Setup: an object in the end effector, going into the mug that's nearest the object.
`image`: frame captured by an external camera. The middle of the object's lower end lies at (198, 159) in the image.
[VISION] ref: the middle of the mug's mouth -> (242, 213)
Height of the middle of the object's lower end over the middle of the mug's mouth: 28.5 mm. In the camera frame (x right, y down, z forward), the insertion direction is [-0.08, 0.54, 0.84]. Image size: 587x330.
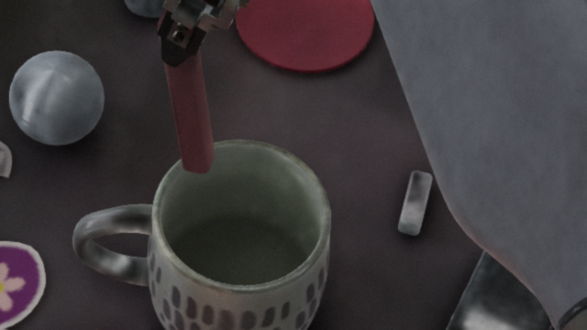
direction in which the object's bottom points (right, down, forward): [0.05, 0.58, 0.81]
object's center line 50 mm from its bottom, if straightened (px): (201, 104)
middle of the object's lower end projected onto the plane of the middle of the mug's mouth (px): (197, 188)

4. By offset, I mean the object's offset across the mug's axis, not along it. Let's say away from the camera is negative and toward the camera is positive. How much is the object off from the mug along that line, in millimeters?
-13.2 mm

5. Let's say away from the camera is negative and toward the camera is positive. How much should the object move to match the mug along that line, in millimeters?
+13.2 mm

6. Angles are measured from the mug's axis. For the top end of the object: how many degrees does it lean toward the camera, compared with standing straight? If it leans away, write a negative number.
-2°

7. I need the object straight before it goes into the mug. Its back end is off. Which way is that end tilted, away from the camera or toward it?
Away from the camera.

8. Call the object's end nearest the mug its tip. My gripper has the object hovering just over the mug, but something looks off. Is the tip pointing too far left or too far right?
Too far right.

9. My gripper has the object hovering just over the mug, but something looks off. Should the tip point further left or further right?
Further left.
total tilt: 8 degrees
